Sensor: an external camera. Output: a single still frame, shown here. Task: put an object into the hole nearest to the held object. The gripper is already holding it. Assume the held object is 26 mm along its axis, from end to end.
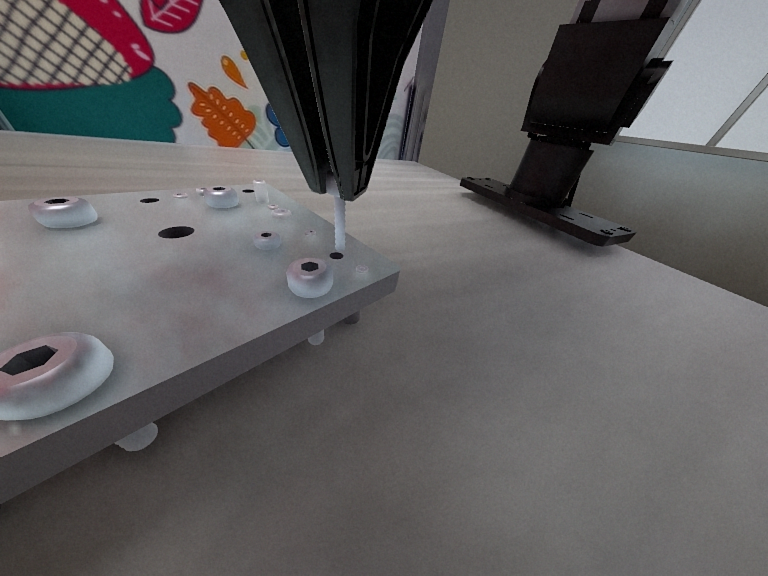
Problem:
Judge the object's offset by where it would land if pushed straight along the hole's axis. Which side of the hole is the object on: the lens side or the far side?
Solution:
the far side
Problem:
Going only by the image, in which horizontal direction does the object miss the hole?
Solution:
Rightward
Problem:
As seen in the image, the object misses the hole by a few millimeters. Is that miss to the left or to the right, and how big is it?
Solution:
To the right, 1 mm
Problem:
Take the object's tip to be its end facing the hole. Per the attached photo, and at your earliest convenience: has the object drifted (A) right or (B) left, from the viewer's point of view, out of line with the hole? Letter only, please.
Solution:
A
